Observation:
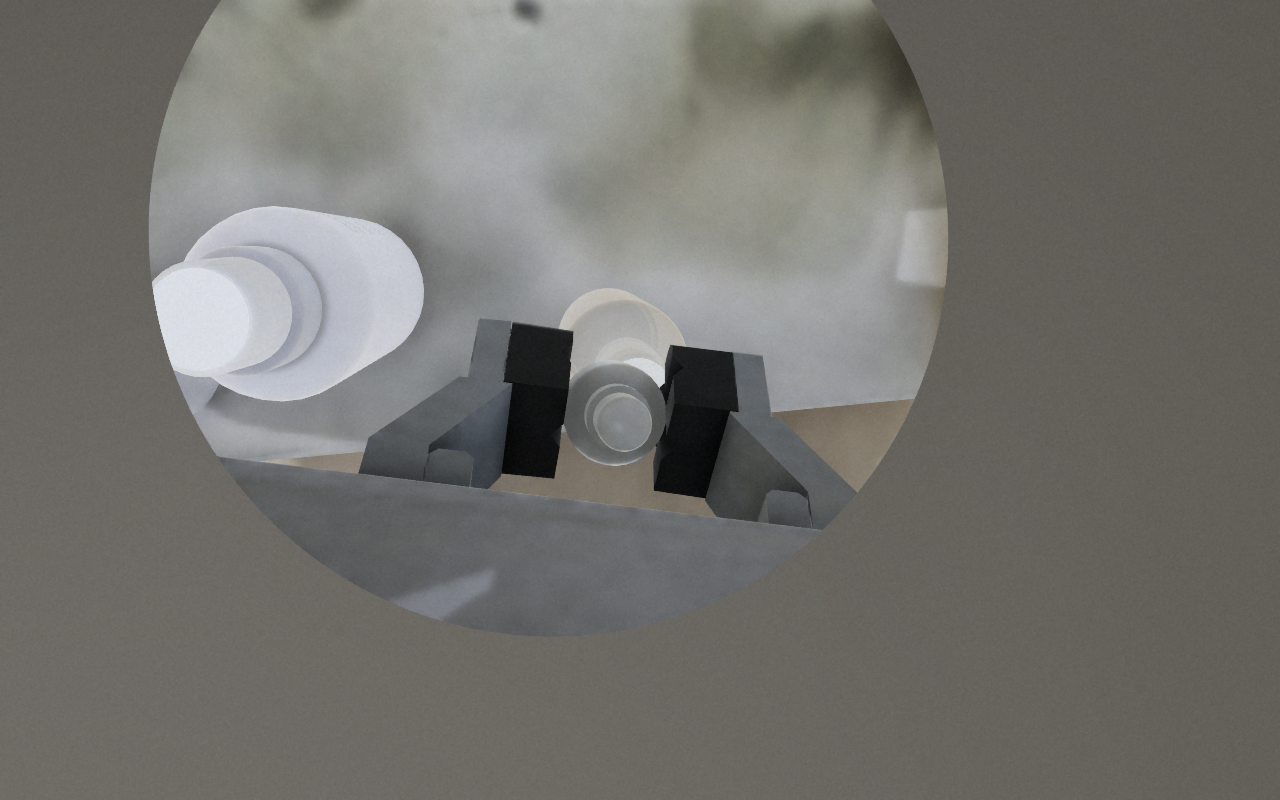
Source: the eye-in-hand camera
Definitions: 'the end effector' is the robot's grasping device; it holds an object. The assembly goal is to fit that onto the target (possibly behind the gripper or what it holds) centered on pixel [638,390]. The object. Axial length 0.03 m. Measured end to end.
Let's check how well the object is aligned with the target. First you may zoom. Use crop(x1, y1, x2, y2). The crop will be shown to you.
crop(510, 280, 710, 480)
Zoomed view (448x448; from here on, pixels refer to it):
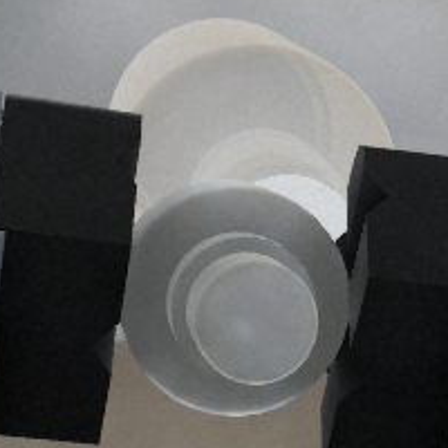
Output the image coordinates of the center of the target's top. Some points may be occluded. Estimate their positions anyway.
(288, 248)
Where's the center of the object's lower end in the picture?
(222, 287)
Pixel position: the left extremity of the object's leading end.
(113, 288)
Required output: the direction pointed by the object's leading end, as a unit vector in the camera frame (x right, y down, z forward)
[-0.10, -0.07, 0.99]
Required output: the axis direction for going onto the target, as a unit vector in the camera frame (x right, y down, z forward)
[-0.07, -0.13, 0.99]
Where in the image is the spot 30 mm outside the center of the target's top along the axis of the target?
(321, 305)
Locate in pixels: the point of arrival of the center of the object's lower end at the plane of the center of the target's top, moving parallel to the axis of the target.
(220, 282)
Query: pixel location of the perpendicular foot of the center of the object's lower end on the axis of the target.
(291, 253)
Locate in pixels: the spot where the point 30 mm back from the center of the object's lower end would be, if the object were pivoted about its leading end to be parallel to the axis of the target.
(243, 352)
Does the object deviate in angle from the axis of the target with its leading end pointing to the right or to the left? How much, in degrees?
left, 2 degrees
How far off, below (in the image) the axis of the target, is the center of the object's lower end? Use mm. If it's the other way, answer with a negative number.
2.5
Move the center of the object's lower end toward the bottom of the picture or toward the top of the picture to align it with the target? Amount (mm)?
up, 2.5 mm
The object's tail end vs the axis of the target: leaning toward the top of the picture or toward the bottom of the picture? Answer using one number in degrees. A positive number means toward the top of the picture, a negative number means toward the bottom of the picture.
3
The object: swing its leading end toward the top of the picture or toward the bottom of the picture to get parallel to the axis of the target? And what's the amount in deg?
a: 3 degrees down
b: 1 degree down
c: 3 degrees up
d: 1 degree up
c
